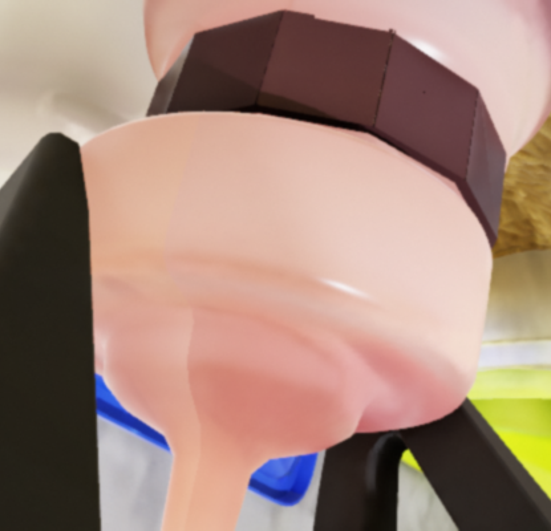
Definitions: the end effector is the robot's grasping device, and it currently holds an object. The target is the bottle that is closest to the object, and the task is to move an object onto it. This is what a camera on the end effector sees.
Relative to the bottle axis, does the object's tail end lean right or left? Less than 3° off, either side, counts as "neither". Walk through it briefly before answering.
Leading end at (268, 242)
30 mm back along its center line: (214, 472)
If it were straight, that would be at (209, 471)
The difference has a component of 5.1 px right
At about 8.87 px/mm, that's 5.1 / 8.87 = 0.6 mm
Its tail end leans asin(0.6 / 30) = 1° that way, so its leading end points left
=> neither
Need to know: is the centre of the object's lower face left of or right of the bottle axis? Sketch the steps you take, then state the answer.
Leading end at (268, 242), bottle at (304, 228)
Gap along the axis ≈ 5.3 mm
Pushed straight on, it lands at (276, 209)
Its miss has a component of 31.2 px left
Scale that way ≈ 7.41 px/mm
Offset = 31.2 / 7.41 = 4.2 mm
=> left
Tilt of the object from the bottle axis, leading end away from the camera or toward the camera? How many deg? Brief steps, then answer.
Leading end at (268, 242)
30 mm back along its center line: (214, 472)
If it were straight, that would be at (209, 471)
The difference has a component of 0.3 px away from the camera
At about 1.67 px/mm, that's 0.3 / 1.67 = 0.2 mm
Its tail end leans asin(0.2 / 30) = 0° that way
=> 0°
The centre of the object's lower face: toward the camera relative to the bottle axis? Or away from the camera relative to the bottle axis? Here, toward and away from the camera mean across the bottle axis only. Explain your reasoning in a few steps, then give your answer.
Leading end at (268, 242), bottle at (304, 228)
Gap along the axis ≈ 5.3 mm
Pushed straight on, it lands at (276, 209)
Its miss has a component of 11.9 px toward the camera
Scale that way ≈ 3.7 px/mm
Offset = 11.9 / 3.7 = 3.2 mm
=> toward
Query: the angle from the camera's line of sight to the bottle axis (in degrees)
61
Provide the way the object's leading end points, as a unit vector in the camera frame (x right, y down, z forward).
[0.20, -0.88, 0.44]
